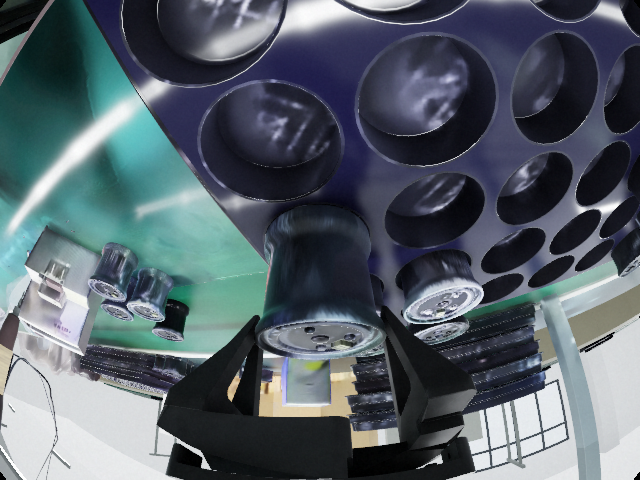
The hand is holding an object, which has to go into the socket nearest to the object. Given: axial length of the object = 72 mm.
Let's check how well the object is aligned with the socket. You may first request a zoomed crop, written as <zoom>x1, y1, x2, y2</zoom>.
<zoom>200, 180, 440, 420</zoom>
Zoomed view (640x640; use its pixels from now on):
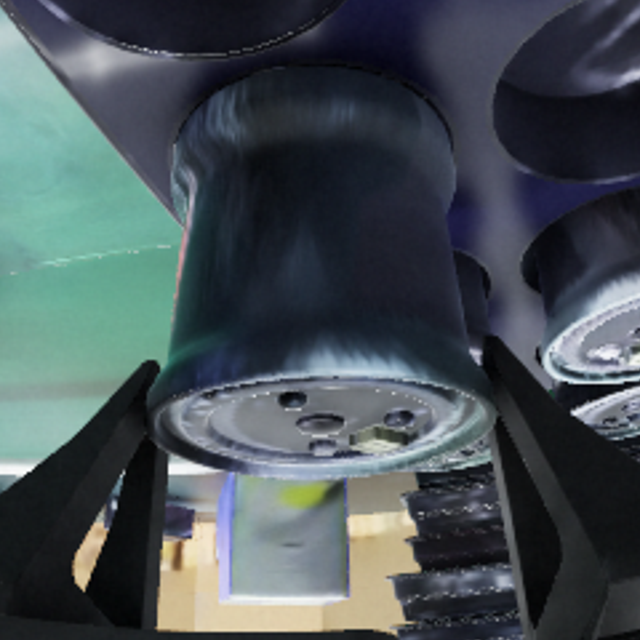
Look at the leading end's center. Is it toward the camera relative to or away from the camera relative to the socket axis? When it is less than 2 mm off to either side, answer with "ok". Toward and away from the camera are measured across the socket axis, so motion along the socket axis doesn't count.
toward
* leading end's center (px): (312, 163)
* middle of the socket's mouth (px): (313, 164)
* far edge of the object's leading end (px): (314, 238)
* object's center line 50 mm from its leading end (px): (318, 341)
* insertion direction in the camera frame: [-0.02, -0.77, 0.63]
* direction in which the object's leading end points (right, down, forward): [-0.03, -0.77, 0.63]
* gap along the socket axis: 0.24 cm
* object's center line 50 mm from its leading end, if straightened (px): (315, 341)
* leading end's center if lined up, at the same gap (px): (314, 171)
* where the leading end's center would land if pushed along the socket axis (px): (312, 156)
